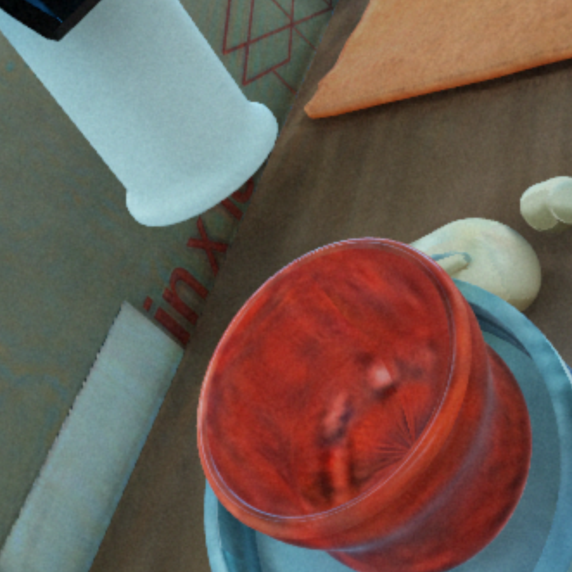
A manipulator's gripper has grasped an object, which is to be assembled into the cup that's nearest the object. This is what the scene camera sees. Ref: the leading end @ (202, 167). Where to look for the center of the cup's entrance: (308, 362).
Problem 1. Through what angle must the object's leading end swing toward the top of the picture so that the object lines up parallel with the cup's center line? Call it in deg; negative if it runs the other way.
10.1

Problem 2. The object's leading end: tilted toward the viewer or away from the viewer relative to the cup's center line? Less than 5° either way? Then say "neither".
neither

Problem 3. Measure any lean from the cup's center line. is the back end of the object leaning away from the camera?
no

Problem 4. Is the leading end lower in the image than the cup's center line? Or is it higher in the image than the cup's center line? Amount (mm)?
12.5 mm higher

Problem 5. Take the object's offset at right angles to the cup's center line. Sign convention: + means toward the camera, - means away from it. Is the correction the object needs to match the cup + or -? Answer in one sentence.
The correction is +.
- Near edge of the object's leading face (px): (237, 191)
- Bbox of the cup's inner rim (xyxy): [204, 248, 446, 512]
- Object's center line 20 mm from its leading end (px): (134, 76)
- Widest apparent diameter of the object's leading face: 172 px
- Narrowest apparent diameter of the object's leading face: 71 px
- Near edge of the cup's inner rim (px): (399, 458)
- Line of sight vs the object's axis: 65.9°
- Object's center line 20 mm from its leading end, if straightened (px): (117, 90)
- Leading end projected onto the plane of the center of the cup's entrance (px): (300, 255)
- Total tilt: 10.6°
